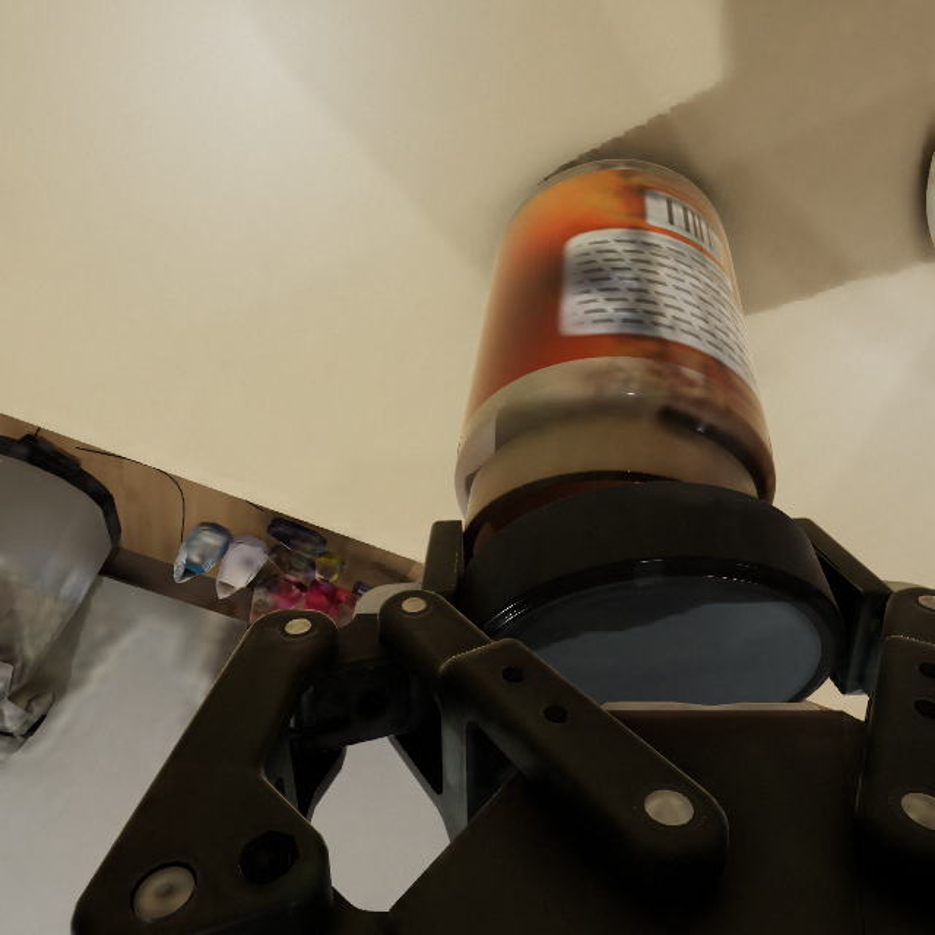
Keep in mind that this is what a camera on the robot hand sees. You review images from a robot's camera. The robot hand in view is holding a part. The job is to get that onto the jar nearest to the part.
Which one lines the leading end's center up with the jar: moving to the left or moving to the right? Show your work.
Leading end at [630, 600], jar at [608, 569]
Gap along the axis ≈ 8.1 mm
Pushed straight on, it lands at [629, 569]
Its miss has a component of 22.0 px to the right
Scale that way ≈ 4.63 px/mm
Offset = 22.0 / 4.63 = 4.8 mm
Final answer: Left
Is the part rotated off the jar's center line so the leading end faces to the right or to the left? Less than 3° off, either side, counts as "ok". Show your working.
Leading end at [630, 600]
10 mm back along its center line: [638, 642]
If it were straight, that would be at [631, 643]
The difference has a component of 7.1 px to the right
At about 5.08 px/mm, that's 7.1 / 5.08 = 1.4 mm
Its rear end leans asin(1.4 / 10) = 8° that way, so its leading end points to the left
Final answer: Left
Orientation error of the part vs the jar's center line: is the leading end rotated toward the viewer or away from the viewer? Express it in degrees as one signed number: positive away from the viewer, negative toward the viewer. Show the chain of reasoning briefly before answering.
Leading end at [630, 600]
10 mm back along its center line: [638, 642]
If it were straight, that would be at [631, 643]
The difference has a component of 0.9 px toward the viewer
At about 2.4 px/mm, that's 0.9 / 2.4 = 0.4 mm
Its rear end leans asin(0.4 / 10) = 2° that way, so its leading end points away from the viewer
Final answer: 2
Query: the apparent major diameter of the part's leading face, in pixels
360 px
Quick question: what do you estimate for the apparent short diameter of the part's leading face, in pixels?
201 px
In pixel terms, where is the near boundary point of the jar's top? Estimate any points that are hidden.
[604, 469]
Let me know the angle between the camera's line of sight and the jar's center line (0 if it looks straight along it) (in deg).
56°
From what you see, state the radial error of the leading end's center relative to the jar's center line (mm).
4.8 mm
